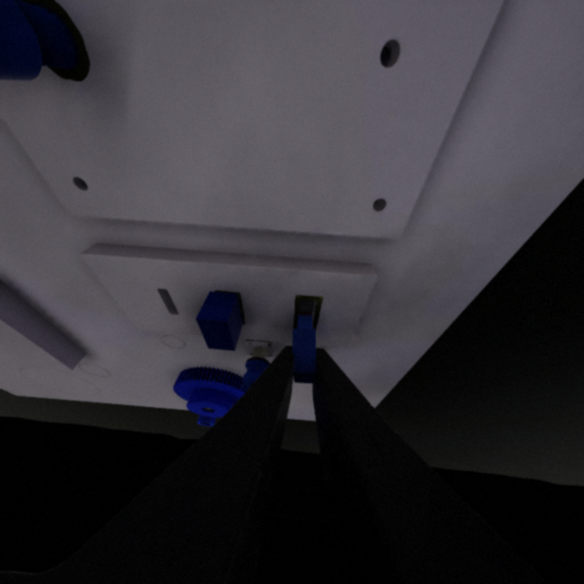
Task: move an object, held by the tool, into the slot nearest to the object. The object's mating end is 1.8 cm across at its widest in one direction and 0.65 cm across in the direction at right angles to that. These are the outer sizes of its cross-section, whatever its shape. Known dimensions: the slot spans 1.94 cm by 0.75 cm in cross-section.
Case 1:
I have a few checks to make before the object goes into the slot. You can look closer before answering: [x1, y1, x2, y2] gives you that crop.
[260, 290, 380, 410]
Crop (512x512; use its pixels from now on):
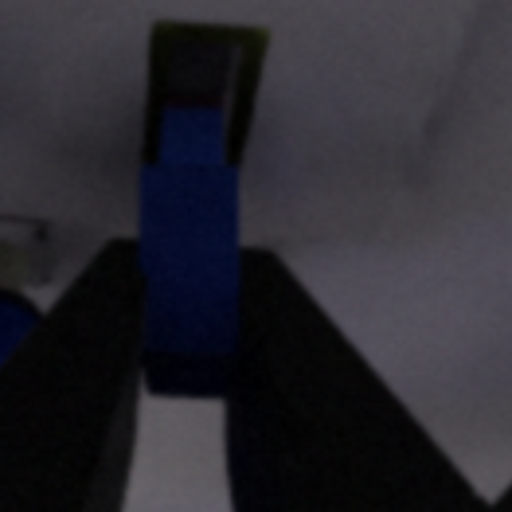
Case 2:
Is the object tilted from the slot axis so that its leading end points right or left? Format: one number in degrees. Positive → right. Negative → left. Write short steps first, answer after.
Leading end at (196, 149)
20 mm back along its center line: (192, 314)
If it were straight, that would be at (194, 313)
The difference has a component of 1.8 px left
At about 10.3 px/mm, that's 1.8 / 10.3 = 0.2 mm
Its rear end leans asin(0.2 / 20) = 1° that way, so its leading end points right
=> 1
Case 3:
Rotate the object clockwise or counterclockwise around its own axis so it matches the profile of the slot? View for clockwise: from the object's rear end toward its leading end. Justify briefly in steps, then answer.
Across its leading end, its midline runs from (169, 149) to (224, 149)
Matched to the slot, that would run from (169, 146) to (224, 151)
So it's rolled about 8° counterclockwise
=> clockwise
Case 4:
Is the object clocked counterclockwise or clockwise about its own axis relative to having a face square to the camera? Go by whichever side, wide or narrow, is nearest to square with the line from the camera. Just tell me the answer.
counterclockwise
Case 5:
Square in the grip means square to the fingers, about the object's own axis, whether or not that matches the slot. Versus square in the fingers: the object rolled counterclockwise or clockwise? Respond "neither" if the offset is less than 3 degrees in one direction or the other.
counterclockwise
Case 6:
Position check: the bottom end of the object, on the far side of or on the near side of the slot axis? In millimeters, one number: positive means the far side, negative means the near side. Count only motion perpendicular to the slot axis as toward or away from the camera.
7.2
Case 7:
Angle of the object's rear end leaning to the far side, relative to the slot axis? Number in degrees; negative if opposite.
1
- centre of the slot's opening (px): (199, 104)
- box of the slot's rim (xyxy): [159, 38, 245, 161]
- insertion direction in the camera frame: [0.06, -0.68, 0.73]
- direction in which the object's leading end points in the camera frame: [0.07, -0.69, 0.72]
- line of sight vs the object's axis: 53 degrees
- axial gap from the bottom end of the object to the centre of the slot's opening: 0.5 mm
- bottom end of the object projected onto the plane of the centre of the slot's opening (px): (196, 146)
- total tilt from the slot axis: 1 degree
